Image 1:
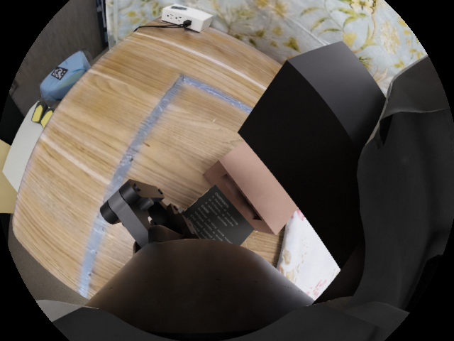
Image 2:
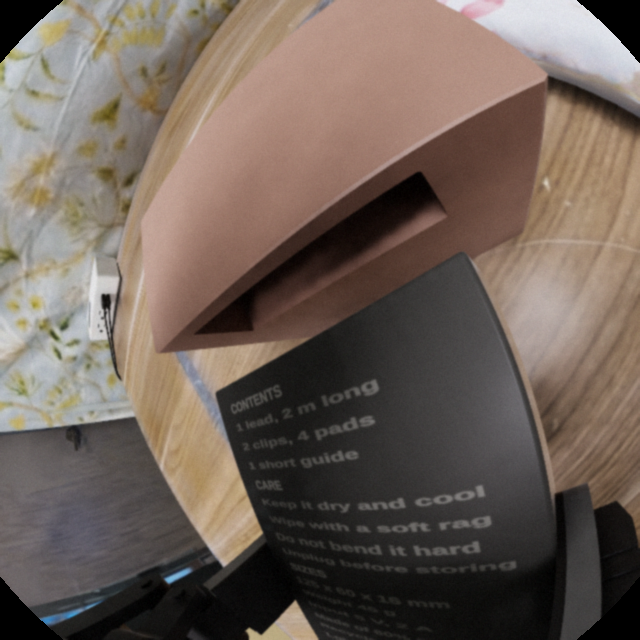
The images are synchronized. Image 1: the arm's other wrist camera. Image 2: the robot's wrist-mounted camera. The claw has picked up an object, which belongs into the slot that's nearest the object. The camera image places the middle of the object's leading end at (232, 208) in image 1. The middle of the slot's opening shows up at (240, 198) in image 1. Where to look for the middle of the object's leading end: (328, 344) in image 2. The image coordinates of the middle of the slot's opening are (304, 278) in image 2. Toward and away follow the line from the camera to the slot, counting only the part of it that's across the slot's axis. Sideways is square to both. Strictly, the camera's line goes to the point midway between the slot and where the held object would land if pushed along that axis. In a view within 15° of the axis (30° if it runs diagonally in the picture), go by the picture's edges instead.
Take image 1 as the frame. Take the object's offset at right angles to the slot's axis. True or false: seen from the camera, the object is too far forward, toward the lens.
True
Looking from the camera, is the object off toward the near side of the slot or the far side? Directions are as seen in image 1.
Near side
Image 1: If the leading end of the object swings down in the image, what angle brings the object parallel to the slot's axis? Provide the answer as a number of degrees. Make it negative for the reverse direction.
2.8
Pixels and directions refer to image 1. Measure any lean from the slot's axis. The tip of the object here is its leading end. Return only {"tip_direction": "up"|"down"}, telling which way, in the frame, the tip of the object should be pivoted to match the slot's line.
{"tip_direction": "down"}
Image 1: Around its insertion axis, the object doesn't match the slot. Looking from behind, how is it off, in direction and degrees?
Counter-clockwise by 3.4°
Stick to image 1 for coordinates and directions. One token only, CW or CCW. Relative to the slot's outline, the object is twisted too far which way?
CCW
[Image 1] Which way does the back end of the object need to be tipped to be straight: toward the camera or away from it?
The back end needs to be tipped away from the camera.
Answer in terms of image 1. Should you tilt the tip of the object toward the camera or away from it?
toward
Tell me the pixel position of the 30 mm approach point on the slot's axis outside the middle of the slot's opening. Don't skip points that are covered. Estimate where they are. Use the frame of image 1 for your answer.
(222, 214)
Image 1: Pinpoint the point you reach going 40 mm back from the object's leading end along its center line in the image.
(208, 232)
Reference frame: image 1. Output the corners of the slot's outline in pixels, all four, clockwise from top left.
(220, 177), (226, 173), (262, 220), (252, 219)
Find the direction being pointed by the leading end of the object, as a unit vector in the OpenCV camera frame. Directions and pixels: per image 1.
[0.67, -0.58, 0.46]
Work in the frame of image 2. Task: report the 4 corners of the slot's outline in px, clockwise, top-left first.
(192, 334), (420, 170), (448, 216), (253, 330)
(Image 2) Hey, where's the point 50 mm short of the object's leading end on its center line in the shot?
(398, 545)
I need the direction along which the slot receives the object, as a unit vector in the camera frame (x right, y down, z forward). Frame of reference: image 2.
[-0.33, -0.92, 0.21]
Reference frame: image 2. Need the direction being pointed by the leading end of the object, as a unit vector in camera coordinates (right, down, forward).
[-0.32, -0.91, 0.28]
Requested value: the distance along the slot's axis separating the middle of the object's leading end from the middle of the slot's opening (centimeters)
1.71 cm
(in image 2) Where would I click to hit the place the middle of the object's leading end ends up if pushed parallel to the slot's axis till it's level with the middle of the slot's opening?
(303, 275)
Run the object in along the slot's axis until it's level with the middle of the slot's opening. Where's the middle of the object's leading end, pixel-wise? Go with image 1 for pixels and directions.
(241, 199)
